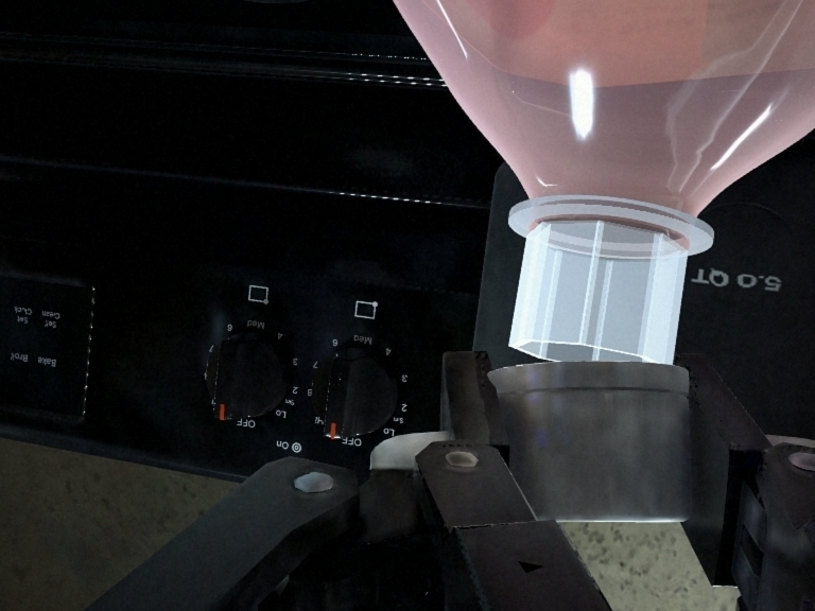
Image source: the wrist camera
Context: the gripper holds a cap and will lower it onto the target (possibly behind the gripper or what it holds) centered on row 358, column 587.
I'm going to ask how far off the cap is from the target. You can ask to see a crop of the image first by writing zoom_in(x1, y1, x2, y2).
zoom_in(460, 260, 790, 590)
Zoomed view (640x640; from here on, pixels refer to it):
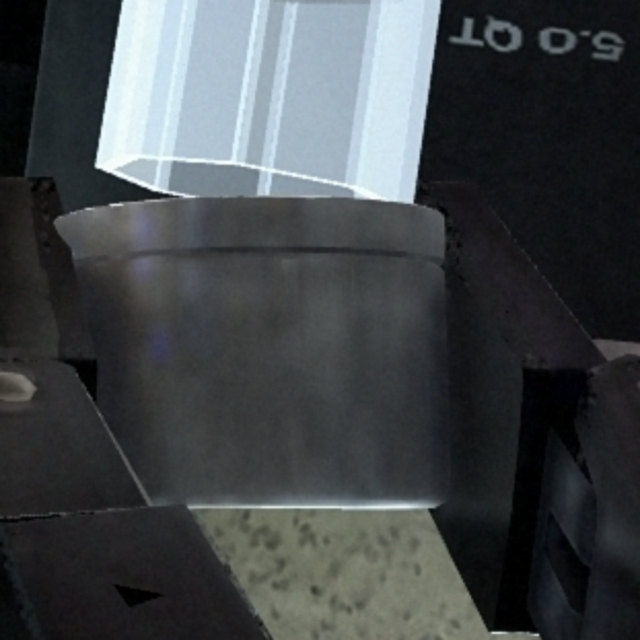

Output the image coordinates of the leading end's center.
(242, 218)

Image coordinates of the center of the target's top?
(247, 190)

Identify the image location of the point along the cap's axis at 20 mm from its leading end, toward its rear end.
(253, 465)

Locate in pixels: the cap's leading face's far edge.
(239, 244)

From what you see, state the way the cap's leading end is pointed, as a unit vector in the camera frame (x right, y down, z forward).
[0.00, -0.98, 0.22]

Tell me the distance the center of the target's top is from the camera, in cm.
16.5 cm

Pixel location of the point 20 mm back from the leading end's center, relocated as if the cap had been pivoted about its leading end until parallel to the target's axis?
(207, 461)

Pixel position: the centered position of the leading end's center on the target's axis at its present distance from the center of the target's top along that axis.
(242, 224)

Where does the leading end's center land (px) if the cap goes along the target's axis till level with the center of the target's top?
(247, 182)

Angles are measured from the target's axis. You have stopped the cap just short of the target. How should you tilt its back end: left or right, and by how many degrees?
Left, 10°

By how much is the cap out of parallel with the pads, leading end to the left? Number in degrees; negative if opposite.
0

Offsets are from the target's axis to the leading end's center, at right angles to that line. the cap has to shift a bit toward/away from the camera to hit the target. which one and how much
away, 4 mm

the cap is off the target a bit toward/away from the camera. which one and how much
toward, 4 mm

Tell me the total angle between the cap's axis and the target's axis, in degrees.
10°
